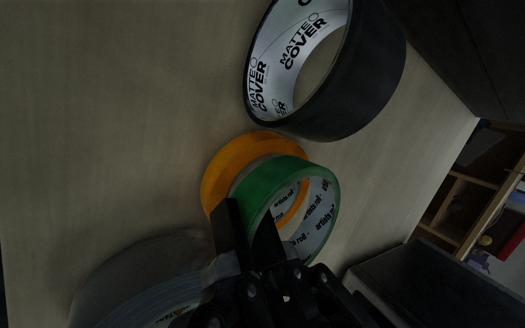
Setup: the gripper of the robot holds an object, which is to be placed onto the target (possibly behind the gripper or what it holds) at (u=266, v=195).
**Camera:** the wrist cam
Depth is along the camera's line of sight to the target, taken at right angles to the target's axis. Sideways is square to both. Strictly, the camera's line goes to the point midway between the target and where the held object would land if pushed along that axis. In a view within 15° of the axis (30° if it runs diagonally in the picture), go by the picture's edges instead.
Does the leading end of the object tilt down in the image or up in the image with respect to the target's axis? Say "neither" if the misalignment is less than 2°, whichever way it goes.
Down

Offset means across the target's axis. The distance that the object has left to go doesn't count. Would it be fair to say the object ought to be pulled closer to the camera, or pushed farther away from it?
pushed

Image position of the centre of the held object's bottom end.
(275, 212)

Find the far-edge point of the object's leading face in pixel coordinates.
(298, 234)

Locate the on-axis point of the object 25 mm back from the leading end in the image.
(298, 230)

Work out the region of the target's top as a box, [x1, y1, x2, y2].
[207, 138, 311, 243]

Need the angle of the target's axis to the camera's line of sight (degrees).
47°

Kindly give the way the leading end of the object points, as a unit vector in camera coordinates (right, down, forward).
[-0.58, -0.31, 0.75]

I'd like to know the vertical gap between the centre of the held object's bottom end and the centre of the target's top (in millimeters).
28.6 mm

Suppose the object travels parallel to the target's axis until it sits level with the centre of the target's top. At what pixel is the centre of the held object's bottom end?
(256, 193)

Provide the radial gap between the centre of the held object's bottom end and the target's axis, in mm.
12.2 mm
